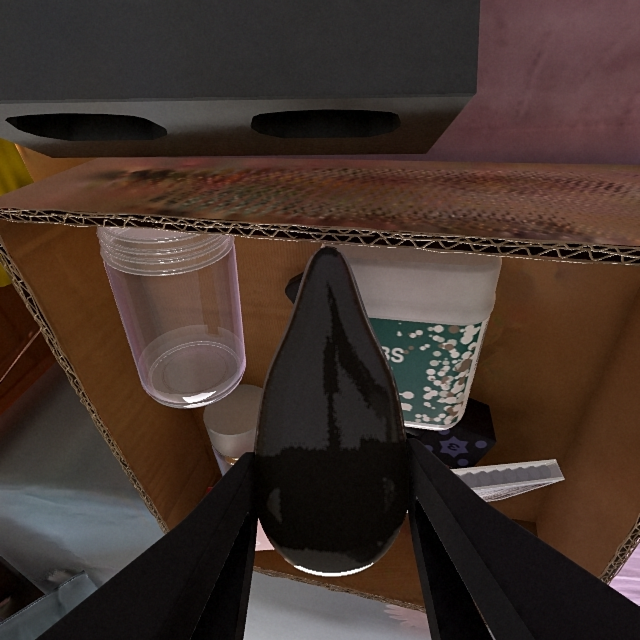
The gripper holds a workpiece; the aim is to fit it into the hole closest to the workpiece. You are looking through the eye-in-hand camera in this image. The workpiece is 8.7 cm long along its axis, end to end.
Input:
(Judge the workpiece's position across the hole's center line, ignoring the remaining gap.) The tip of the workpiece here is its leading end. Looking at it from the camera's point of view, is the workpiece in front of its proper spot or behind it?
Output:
front

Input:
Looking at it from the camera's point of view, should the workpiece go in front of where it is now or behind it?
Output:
behind

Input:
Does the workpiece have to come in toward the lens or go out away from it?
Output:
out

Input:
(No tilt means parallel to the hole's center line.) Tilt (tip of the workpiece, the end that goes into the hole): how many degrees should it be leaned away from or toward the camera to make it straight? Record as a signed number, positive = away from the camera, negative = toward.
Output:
-11°

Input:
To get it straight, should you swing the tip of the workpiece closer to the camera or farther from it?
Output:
closer

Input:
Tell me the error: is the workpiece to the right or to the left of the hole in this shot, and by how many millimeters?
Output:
To the right, 0.7 millimeters

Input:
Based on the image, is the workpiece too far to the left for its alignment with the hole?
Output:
No

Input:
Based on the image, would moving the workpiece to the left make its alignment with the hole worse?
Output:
No
